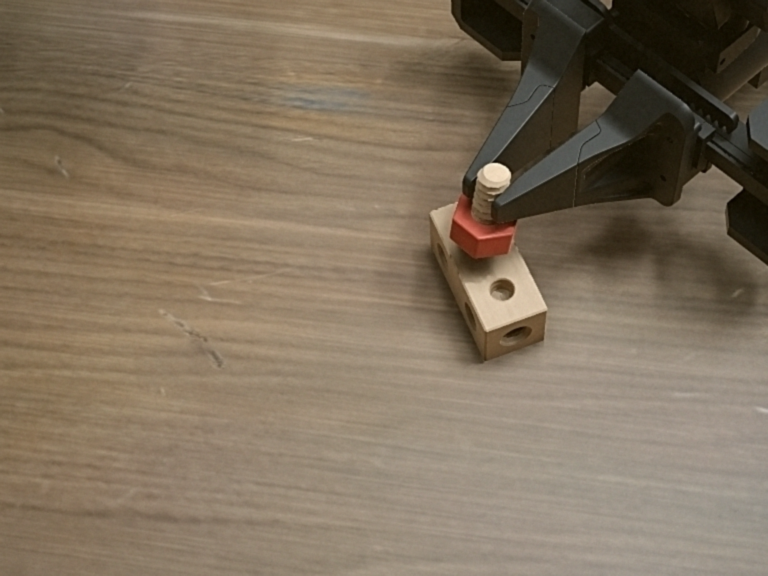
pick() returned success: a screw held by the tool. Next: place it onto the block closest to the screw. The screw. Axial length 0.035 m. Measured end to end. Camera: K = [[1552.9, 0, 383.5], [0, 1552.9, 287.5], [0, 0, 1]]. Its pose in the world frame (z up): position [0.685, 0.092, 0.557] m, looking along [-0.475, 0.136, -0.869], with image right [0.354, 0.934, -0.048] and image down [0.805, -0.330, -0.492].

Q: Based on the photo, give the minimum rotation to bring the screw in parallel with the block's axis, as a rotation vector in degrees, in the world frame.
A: [10, 6, 0]

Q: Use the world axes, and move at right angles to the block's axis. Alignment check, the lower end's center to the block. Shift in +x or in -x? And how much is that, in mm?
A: +x, 4.3 mm

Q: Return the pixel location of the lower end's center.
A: (482, 233)

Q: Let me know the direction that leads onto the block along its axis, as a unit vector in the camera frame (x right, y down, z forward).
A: [0.05, 0.49, 0.87]

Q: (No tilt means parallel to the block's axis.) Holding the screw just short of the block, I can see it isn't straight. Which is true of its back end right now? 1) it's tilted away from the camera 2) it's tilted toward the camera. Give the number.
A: 1

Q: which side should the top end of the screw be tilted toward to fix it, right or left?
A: left

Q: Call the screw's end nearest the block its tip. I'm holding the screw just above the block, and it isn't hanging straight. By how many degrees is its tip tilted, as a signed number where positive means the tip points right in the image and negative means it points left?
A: -7°

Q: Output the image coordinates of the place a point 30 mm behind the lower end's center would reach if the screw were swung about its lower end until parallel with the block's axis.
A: (483, 191)

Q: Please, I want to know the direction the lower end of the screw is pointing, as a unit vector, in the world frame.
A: [0.11, -0.17, -0.98]

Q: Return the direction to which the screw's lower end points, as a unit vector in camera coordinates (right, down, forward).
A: [-0.08, 0.62, 0.78]

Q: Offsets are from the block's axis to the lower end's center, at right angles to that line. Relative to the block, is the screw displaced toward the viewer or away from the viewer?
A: Away from the viewer

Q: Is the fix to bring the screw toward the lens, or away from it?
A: Toward the lens, 3.8 mm.

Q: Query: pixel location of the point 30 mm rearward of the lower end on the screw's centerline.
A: (492, 181)

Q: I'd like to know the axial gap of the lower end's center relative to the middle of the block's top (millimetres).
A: 12.8 mm

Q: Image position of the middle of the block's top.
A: (487, 259)

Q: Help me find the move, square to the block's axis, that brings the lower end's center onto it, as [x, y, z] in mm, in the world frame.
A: [4.3, 0.3, 0.0]

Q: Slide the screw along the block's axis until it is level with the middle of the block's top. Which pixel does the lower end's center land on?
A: (482, 250)
